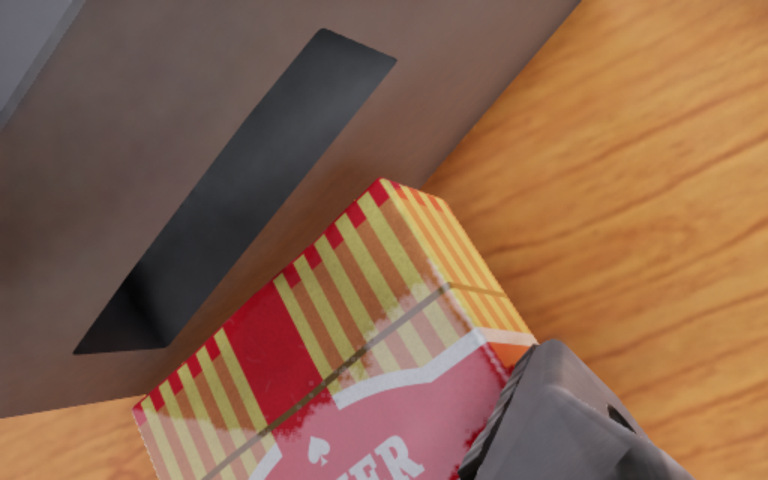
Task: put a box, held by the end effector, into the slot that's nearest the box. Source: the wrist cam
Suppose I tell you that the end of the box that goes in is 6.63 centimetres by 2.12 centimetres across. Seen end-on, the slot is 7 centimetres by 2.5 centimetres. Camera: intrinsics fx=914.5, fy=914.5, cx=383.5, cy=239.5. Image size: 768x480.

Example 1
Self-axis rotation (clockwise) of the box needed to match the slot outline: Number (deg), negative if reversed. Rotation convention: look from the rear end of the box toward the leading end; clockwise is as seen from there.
-1
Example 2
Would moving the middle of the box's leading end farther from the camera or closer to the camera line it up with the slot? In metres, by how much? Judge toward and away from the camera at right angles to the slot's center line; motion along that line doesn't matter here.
Closer, 0.0175 m
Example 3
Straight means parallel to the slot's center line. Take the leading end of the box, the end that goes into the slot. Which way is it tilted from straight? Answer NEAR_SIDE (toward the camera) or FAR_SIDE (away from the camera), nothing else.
FAR_SIDE
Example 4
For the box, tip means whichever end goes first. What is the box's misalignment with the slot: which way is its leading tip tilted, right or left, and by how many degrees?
Right, 10 degrees
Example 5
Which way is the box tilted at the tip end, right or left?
Right
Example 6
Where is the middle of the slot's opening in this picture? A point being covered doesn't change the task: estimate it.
(231, 209)
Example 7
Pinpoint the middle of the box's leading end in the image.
(281, 305)
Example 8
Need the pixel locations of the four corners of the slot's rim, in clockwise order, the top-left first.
(317, 24), (398, 60), (167, 347), (64, 357)
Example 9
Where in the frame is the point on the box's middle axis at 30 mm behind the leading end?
(357, 451)
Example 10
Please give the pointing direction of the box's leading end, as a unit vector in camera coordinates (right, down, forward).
[-0.47, -0.77, 0.44]
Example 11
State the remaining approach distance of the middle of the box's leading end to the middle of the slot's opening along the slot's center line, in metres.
0.0118 m
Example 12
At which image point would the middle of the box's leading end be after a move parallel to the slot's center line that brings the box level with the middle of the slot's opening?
(243, 258)
